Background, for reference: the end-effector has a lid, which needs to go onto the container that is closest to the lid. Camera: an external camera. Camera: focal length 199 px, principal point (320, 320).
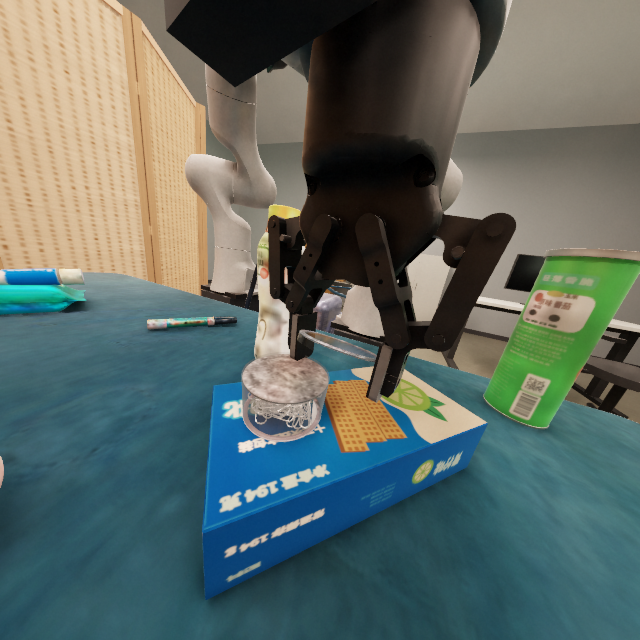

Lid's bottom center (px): (337, 352)
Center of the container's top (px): (287, 373)
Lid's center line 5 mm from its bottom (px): (339, 345)
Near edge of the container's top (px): (276, 403)
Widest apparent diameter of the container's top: 88 px
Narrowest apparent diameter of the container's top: 50 px
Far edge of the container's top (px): (294, 354)
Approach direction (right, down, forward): [-0.14, 0.95, 0.29]
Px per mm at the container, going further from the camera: 0.9
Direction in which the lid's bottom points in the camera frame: [-0.33, 0.95, 0.03]
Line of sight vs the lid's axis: 81 degrees
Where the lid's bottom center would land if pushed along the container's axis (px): (333, 372)
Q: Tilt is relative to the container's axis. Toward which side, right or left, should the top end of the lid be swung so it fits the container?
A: left
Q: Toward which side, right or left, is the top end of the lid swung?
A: right
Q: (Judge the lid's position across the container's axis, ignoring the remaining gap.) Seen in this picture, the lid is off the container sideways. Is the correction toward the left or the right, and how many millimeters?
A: Toward the left, 32 mm
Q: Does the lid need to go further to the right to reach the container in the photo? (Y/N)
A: N
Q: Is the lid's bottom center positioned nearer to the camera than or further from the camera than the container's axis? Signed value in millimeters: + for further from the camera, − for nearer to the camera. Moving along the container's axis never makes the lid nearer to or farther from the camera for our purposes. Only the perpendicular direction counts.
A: 10
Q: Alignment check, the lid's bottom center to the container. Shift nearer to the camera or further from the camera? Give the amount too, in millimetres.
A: 10 mm nearer
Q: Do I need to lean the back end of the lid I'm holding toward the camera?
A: Yes.
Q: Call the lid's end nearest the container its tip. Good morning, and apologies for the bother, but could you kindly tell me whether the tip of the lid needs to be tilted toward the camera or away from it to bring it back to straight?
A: Away
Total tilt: 18 degrees
